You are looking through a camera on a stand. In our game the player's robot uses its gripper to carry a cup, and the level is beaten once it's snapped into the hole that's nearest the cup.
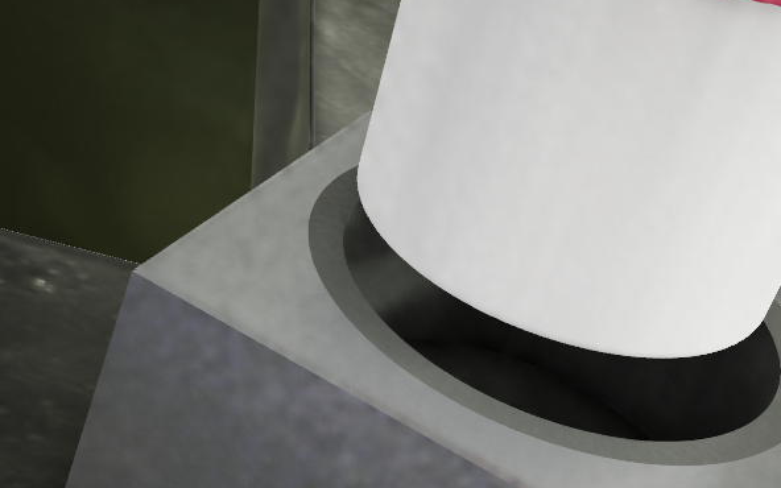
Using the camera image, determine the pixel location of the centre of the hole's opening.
(563, 297)

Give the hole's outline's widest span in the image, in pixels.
462 px

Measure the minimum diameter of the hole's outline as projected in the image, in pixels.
223 px

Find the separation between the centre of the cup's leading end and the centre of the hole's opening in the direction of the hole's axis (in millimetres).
6.8 mm

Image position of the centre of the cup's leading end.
(560, 239)

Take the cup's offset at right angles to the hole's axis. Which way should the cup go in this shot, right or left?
It should go right.

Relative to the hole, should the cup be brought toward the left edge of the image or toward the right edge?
It should be brought toward the right edge.

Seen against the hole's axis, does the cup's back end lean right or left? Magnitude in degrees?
Left, 1°

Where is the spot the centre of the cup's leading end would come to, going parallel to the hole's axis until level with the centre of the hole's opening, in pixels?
(546, 274)

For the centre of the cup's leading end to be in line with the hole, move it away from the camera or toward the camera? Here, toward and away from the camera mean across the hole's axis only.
Toward

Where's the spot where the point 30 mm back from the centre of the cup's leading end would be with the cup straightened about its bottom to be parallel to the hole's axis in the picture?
(625, 78)

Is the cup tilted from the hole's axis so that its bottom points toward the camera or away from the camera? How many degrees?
Toward, 2°
